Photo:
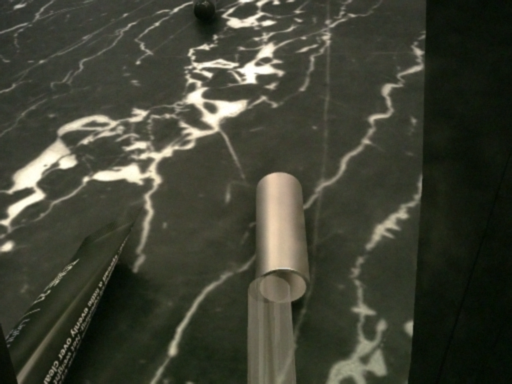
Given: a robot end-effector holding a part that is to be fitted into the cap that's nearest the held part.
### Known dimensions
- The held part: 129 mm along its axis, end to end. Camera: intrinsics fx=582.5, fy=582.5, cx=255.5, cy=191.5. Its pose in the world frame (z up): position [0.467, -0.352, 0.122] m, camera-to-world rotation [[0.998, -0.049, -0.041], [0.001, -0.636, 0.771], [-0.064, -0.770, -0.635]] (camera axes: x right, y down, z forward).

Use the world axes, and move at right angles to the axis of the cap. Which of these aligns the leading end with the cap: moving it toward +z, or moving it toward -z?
-z

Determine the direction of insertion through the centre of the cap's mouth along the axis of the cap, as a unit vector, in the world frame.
[0.01, 1.00, 0.00]

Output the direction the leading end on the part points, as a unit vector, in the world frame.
[0.00, 1.00, 0.02]

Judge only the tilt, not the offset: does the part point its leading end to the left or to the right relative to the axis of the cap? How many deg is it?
1 degree left

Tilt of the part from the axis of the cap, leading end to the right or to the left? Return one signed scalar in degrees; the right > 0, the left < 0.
-1

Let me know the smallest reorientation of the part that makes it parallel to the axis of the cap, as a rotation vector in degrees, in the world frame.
[-1, 0, 0]

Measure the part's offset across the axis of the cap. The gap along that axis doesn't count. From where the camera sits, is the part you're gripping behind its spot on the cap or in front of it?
In front

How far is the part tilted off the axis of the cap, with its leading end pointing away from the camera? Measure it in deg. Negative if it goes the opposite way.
-1

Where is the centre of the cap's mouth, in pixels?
(282, 287)

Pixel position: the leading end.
(269, 289)

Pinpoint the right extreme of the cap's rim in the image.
(306, 287)

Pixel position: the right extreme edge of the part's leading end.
(290, 289)

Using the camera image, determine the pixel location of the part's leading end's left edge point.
(248, 290)

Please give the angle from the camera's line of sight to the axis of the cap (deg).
49

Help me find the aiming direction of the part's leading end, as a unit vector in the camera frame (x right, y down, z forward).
[0.00, -0.66, 0.76]

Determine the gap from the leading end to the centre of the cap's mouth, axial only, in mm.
2.7

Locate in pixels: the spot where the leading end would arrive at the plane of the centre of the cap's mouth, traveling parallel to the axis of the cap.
(269, 281)

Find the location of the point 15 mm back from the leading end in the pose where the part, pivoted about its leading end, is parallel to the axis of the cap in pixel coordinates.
(269, 339)
